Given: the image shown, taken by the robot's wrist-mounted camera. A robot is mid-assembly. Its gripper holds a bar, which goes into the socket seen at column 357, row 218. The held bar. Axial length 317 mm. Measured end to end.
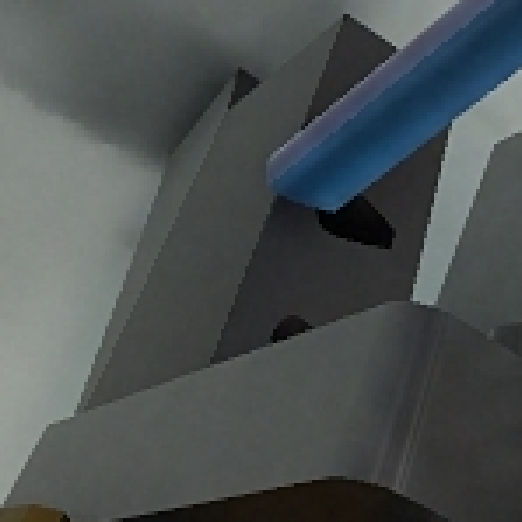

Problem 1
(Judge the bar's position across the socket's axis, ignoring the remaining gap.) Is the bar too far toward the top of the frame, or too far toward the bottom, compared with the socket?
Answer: Too far toward the top
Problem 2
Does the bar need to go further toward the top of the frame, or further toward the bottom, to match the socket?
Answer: Further toward the bottom
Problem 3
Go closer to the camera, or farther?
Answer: Farther.
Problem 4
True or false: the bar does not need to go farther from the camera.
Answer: False
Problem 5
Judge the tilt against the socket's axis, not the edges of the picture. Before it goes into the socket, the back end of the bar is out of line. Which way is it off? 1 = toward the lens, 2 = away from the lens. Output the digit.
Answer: 2
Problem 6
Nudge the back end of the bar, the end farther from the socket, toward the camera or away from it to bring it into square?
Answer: Toward the camera
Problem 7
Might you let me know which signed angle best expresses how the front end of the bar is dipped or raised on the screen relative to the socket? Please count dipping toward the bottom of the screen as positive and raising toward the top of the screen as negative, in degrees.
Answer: +2°
